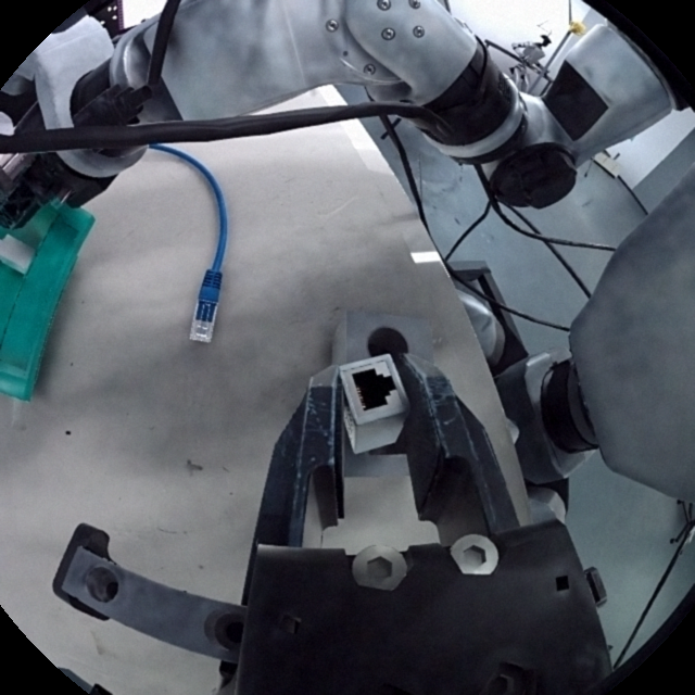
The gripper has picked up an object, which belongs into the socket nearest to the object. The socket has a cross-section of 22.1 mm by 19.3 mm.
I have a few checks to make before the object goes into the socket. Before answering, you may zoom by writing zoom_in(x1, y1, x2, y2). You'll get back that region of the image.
zoom_in(280, 360, 440, 520)
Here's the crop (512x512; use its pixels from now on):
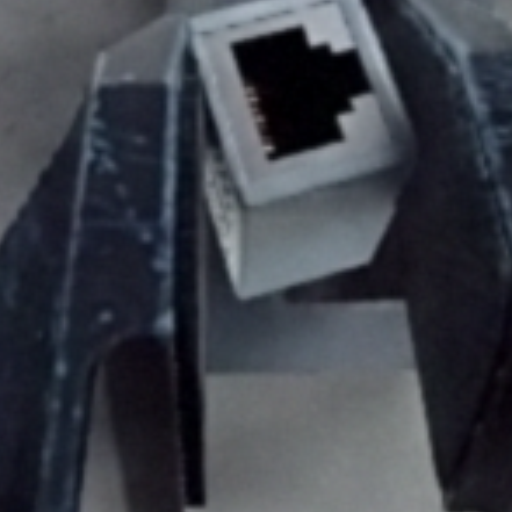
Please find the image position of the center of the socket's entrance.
(354, 218)
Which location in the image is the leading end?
(281, 208)
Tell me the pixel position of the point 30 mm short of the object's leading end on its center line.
(297, 107)
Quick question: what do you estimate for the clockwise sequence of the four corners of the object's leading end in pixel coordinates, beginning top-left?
(194, 155), (321, 121), (371, 262), (238, 301)
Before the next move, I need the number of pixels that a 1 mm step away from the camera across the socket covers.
7.2
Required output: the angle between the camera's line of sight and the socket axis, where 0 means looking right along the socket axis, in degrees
21 degrees
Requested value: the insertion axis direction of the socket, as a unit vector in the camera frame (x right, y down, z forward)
[-0.21, 0.34, 0.92]
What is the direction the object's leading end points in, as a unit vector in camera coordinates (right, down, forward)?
[0.01, 0.55, 0.84]
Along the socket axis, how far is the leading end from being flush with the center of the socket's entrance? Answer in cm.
0.6 cm
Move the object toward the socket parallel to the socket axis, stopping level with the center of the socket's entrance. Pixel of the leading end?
(269, 213)
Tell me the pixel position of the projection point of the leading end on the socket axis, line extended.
(370, 214)
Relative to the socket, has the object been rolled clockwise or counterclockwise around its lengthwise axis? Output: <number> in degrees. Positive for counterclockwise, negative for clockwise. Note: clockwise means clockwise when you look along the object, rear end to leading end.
15
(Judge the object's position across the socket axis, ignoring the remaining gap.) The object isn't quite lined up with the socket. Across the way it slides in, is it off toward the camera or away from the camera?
toward
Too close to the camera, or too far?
Too close.
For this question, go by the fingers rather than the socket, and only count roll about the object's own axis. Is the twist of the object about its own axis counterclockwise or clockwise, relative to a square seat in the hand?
Counterclockwise
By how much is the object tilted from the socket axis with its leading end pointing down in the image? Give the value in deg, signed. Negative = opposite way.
16
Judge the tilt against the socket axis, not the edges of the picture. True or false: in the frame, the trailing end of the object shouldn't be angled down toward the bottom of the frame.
False
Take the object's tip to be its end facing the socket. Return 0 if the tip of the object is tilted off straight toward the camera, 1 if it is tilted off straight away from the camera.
1
